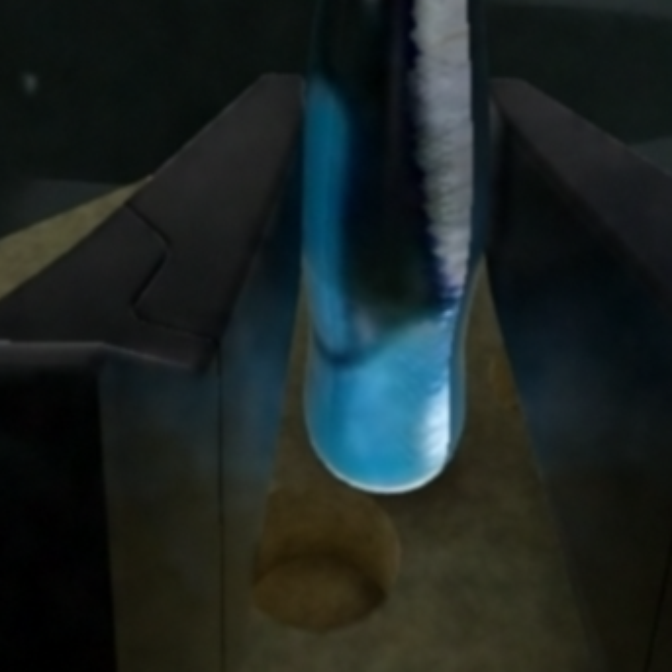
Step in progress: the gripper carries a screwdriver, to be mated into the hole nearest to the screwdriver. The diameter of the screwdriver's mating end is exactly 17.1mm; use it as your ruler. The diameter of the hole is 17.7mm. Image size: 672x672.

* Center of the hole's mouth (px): (316, 550)
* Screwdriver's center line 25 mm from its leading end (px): (390, 256)
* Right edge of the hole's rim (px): (401, 552)
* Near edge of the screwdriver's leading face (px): (383, 502)
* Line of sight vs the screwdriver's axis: 46°
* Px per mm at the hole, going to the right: 9.4
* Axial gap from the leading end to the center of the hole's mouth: 7 mm
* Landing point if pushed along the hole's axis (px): (380, 496)
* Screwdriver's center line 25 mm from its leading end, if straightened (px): (386, 267)
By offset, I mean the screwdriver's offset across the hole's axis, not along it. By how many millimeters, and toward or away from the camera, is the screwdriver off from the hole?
7 mm away from the camera.
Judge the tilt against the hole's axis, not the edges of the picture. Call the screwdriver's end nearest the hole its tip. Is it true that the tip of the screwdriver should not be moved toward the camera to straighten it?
Yes
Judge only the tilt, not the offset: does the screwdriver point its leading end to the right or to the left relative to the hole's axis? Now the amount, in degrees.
1° left
